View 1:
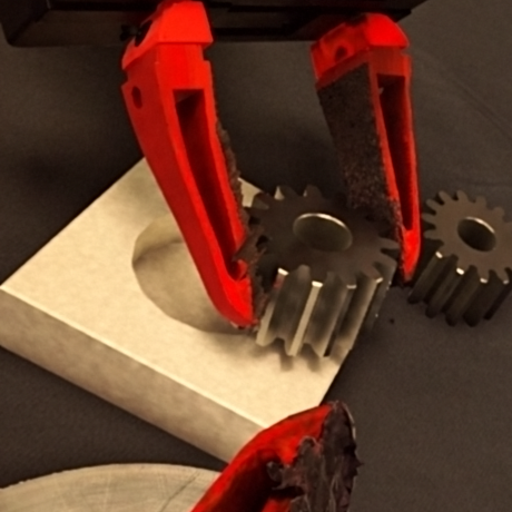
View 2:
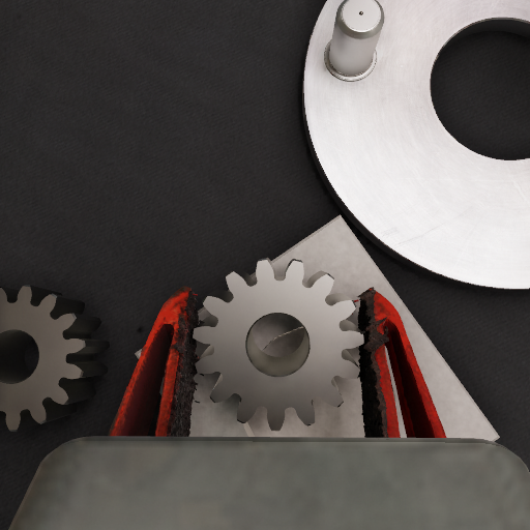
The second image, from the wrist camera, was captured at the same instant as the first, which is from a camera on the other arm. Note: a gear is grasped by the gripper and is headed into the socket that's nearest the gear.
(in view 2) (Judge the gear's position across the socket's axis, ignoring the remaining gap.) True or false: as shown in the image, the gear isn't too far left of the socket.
False
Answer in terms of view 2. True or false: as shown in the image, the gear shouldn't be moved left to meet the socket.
True
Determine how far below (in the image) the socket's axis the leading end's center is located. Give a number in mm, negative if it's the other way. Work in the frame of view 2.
-21
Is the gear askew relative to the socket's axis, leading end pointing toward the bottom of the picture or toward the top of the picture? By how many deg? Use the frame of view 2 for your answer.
Up, 10 degrees
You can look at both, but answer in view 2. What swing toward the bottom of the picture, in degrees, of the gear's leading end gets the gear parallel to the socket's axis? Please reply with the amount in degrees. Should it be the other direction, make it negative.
10
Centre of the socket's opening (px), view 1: (218, 268)
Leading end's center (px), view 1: (298, 302)
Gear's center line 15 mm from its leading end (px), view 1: (312, 261)
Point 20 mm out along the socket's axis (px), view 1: (240, 221)
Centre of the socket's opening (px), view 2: (317, 403)
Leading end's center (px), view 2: (278, 330)
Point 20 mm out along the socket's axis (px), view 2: (323, 410)
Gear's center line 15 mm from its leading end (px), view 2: (278, 338)
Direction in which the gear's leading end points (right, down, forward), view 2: [0.03, -0.02, 1.00]
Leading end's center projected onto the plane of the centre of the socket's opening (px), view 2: (278, 331)
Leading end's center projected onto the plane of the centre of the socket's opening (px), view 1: (291, 315)
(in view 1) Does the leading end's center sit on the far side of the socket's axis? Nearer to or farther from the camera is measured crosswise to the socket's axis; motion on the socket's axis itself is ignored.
No
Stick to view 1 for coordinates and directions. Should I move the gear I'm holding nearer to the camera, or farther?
I should move it farther.
